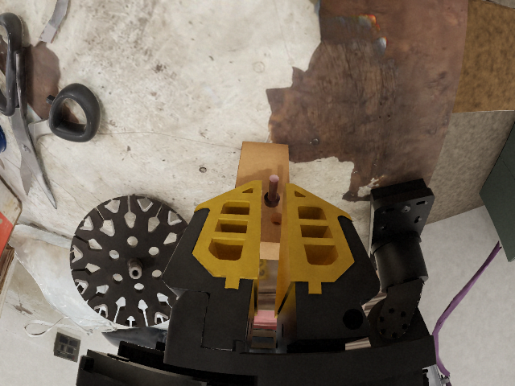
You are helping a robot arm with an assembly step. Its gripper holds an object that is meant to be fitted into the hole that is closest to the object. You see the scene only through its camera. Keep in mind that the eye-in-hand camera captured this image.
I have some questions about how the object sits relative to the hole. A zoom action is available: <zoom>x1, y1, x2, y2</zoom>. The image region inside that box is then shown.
<zoom>220, 160, 320, 260</zoom>
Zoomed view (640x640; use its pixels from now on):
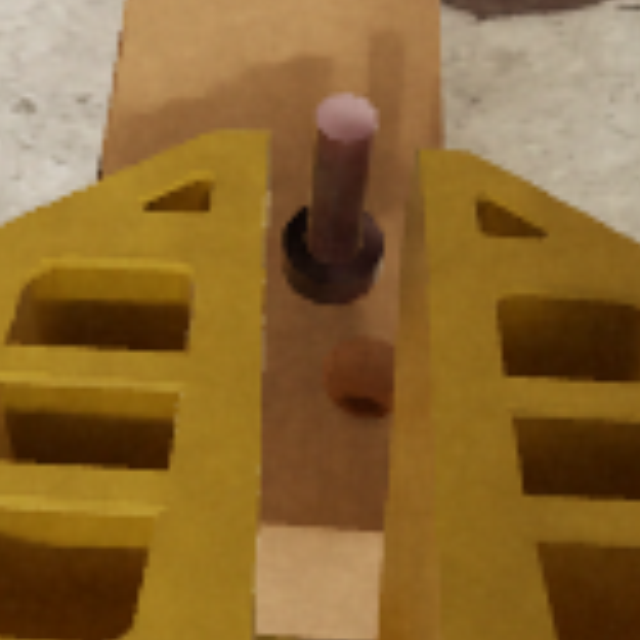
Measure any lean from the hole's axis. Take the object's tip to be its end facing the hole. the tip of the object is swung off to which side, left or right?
right
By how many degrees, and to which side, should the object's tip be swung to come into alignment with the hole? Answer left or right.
2 degrees, left
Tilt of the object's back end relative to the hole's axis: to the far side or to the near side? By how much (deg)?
2° to the near side
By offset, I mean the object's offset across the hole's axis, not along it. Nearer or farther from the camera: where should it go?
farther
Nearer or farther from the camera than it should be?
nearer
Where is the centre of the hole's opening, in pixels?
(367, 376)
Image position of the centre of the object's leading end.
(331, 263)
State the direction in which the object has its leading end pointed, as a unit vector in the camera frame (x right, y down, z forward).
[0.00, 0.60, 0.80]
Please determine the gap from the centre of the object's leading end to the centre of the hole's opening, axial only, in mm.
26.7
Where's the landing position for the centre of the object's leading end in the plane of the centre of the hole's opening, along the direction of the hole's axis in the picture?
(304, 429)
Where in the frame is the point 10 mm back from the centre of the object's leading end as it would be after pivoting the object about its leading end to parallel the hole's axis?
(343, 185)
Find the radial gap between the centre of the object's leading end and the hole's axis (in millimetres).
8.8
